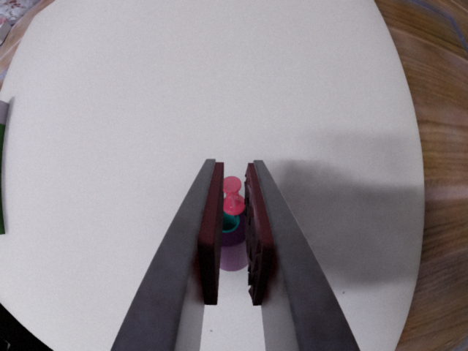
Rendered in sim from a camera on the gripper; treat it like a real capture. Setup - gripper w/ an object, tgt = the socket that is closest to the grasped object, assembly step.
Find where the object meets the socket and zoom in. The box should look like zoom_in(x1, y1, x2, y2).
zoom_in(190, 150, 290, 250)
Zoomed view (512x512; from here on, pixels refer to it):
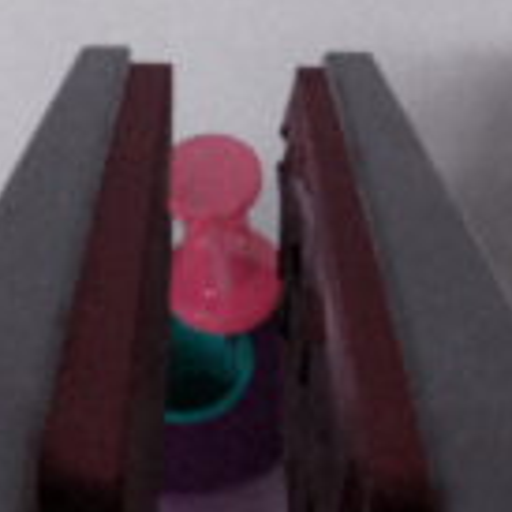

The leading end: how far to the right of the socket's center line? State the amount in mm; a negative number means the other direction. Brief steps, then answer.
Leading end at (234, 355), socket at (184, 362)
Gap along the axis ≈ 1.3 mm
Pushed straight in, it lands at (234, 363)
Its miss has a component of 49.4 px to the right
Scale that way ≈ 11.99 px/mm
Offset = 49.4 / 11.99 = 4.1 mm
So: +4.1

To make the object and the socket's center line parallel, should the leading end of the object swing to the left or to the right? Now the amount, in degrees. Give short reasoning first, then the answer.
Leading end at (234, 355)
20 mm back along its center line: (212, 205)
If it were straight, that would be at (218, 204)
The difference has a component of 6.0 px to the left
At about 14.84 px/mm, that's 6.0 / 14.84 = 0.4 mm
Its tail end leans asin(0.4 / 20) = 1° that way, so its leading end points to the right
So: left, 1°

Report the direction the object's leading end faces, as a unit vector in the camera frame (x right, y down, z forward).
[0.08, 0.67, 0.73]

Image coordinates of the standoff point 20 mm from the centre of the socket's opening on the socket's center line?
(159, 215)

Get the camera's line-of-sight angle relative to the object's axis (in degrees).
31°

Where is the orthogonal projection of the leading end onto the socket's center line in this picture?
(183, 354)
